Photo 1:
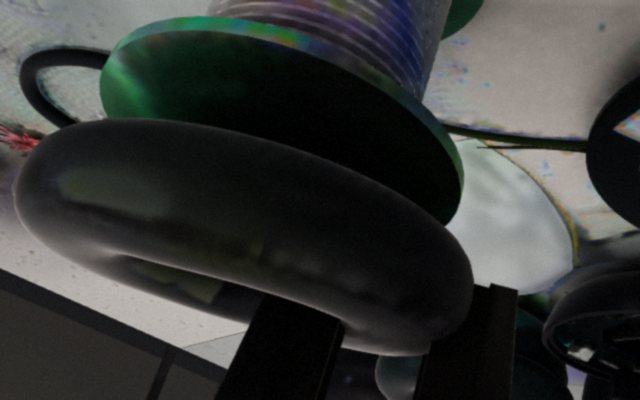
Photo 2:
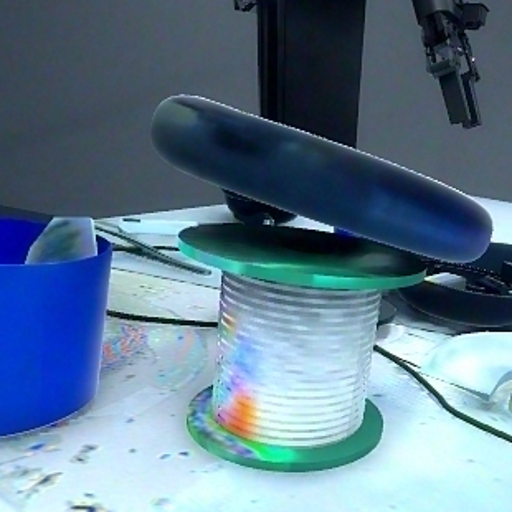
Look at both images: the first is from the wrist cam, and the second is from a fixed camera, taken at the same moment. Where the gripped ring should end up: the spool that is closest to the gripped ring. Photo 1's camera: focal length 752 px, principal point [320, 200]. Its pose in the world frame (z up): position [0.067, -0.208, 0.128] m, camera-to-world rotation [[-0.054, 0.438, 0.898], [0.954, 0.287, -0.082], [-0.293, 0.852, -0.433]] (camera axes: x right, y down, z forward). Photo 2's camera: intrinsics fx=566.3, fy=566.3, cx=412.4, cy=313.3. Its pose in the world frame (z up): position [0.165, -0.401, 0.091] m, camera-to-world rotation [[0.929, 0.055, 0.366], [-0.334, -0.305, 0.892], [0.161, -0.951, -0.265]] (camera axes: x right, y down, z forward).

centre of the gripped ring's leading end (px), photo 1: [258, 206]
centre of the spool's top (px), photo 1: [276, 159]
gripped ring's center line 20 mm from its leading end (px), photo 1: [228, 304]
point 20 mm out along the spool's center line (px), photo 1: [242, 248]
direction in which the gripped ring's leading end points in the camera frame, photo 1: [0.26, -0.93, 0.25]
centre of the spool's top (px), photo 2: [308, 246]
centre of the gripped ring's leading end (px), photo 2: [321, 217]
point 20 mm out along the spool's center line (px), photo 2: [315, 180]
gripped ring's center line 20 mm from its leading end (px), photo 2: [342, 152]
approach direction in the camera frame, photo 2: [-0.16, 0.95, 0.26]
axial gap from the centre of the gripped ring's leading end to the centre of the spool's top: 9.5 mm
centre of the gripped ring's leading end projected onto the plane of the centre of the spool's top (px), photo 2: [317, 248]
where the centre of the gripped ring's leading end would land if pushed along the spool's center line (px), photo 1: [274, 165]

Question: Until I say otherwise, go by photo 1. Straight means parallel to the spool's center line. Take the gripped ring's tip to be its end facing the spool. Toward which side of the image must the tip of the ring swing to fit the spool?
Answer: Right

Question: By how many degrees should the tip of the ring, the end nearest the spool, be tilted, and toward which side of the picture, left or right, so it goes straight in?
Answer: 4° to the right

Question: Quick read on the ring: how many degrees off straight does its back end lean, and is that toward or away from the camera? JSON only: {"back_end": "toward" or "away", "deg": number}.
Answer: {"back_end": "away", "deg": 11}

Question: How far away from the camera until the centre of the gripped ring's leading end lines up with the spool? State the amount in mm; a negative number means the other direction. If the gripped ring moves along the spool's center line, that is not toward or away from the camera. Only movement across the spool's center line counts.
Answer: -2.9

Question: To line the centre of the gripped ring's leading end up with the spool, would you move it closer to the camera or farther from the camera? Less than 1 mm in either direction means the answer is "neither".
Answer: closer

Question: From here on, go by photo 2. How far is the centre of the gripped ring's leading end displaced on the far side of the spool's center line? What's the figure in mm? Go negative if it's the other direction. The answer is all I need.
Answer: 0.2

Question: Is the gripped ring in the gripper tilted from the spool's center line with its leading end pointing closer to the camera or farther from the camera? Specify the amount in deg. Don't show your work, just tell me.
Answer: closer, 4°

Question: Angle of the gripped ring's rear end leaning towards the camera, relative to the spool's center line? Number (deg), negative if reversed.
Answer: -4
